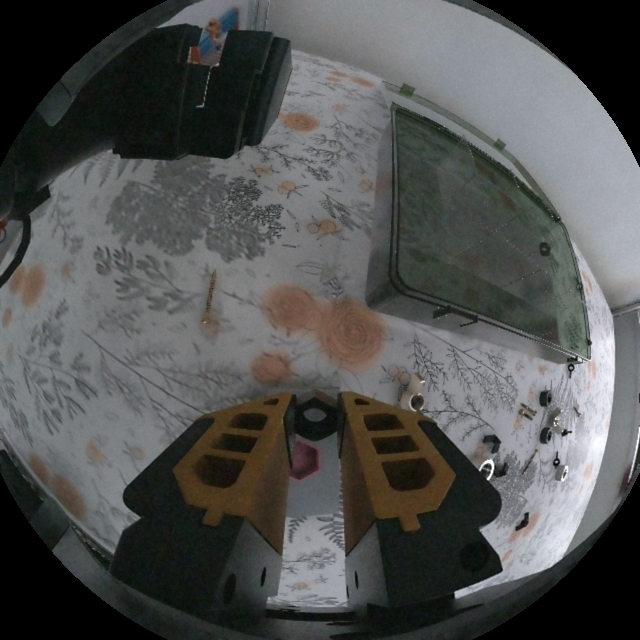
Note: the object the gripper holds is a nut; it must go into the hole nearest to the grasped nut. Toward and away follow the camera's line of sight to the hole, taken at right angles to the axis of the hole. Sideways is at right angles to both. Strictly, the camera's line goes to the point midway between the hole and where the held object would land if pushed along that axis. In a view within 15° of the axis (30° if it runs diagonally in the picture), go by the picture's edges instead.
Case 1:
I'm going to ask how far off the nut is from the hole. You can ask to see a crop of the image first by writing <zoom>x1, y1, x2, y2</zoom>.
<zoom>130, 280, 410, 560</zoom>
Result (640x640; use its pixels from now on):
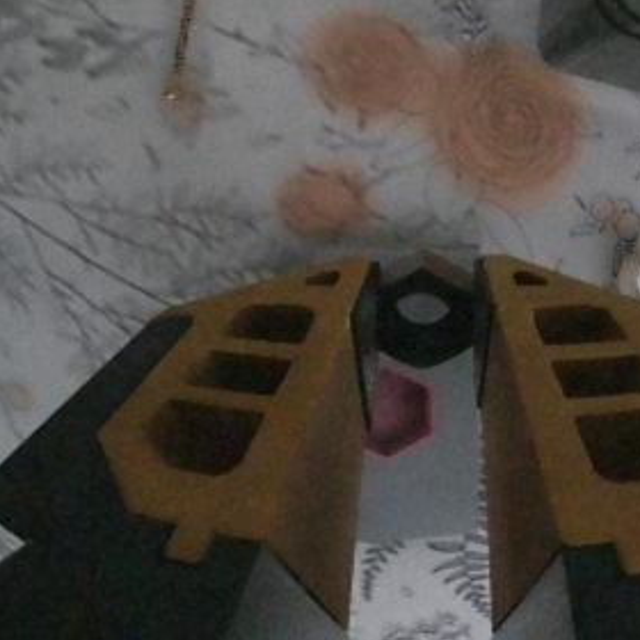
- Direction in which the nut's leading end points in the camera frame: [0.01, -0.08, 1.00]
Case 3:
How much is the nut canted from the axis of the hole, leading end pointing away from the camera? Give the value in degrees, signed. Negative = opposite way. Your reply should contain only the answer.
-10.0
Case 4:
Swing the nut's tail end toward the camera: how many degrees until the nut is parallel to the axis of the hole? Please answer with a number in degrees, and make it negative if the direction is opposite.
10.0
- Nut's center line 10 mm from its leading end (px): [421, 322]
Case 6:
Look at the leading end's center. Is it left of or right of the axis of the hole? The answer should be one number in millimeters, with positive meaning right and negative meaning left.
19
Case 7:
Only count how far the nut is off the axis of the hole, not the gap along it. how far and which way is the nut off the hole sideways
19 mm right
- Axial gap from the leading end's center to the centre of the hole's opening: 33 mm
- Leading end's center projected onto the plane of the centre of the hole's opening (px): [397, 277]
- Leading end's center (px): [423, 296]
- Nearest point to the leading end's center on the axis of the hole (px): [408, 470]
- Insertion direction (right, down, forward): [-0.20, 0.22, 0.95]
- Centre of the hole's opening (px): [386, 414]
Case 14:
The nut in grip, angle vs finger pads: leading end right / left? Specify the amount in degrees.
0.1° left
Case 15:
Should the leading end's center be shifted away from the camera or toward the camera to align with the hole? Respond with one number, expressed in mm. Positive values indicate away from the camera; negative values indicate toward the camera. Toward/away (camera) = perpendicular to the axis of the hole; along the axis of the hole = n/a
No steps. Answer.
29
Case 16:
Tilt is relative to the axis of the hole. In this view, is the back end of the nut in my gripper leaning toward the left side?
Yes
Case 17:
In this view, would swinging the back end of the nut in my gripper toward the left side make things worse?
Yes
